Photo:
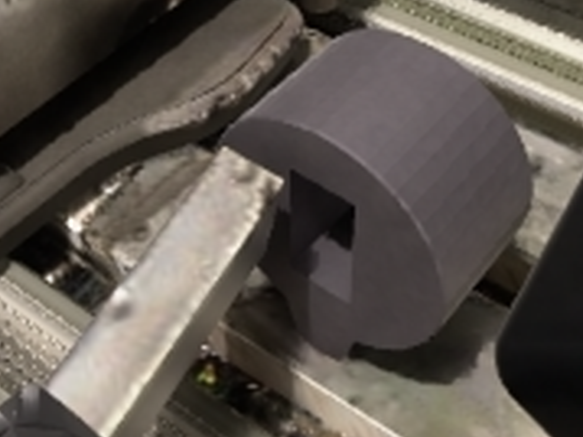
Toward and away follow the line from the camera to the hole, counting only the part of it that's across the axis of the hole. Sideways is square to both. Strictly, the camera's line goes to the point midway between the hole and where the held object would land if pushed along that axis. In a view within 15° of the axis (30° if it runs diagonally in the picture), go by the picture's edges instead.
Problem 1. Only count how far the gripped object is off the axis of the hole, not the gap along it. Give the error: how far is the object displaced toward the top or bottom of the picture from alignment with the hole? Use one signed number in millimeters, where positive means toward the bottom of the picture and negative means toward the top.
-16.7 mm
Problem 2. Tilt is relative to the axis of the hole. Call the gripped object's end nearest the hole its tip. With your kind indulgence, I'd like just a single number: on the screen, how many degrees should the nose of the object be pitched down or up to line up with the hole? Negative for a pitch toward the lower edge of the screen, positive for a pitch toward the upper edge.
-11°
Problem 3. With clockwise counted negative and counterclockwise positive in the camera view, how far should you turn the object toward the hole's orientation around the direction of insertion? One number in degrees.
+14°
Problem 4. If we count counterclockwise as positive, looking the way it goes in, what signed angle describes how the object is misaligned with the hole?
-14°
